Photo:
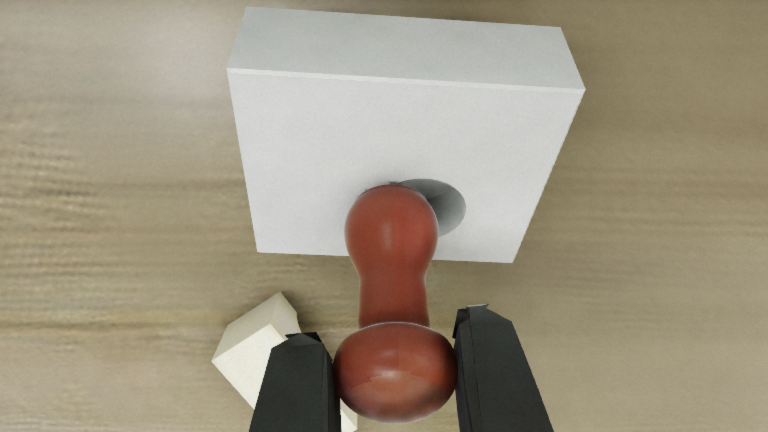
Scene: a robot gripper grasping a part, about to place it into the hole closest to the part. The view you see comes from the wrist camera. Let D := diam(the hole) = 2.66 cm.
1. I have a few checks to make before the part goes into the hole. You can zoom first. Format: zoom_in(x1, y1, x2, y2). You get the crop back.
zoom_in(140, 22, 550, 432)
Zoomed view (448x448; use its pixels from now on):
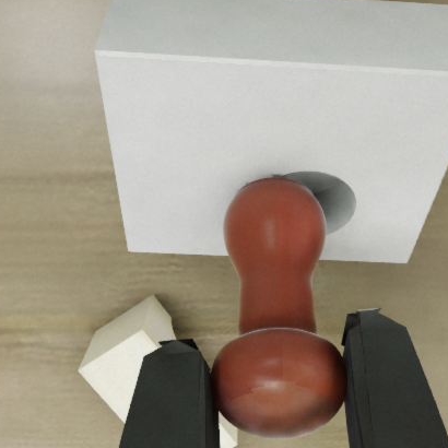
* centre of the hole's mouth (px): (305, 207)
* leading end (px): (273, 205)
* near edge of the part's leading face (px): (271, 175)
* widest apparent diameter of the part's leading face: 87 px
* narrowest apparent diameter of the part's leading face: 56 px
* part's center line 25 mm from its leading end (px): (276, 287)
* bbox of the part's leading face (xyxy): [230, 175, 317, 231]
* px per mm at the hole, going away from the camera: 2.5
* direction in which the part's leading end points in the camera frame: [-0.01, -0.77, 0.64]
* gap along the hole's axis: 1 mm
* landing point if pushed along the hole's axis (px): (273, 201)
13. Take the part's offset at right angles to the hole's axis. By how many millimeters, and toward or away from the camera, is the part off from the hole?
3 mm toward the camera.
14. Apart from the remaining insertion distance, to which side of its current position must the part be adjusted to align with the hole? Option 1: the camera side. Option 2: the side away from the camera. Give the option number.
2
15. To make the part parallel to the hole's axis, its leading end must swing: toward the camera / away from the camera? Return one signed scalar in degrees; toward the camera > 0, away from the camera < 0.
-1
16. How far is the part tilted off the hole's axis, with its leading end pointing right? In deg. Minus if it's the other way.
-1
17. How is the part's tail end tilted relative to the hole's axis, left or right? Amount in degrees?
1° right
